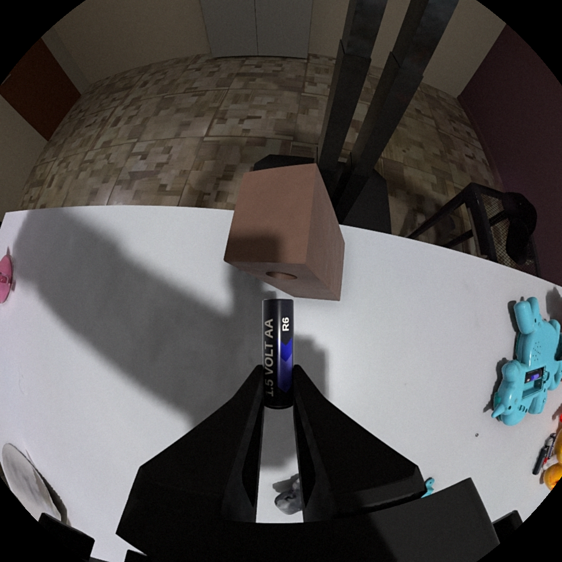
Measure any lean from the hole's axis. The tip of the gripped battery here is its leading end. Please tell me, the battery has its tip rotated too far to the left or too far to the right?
Too far to the left.
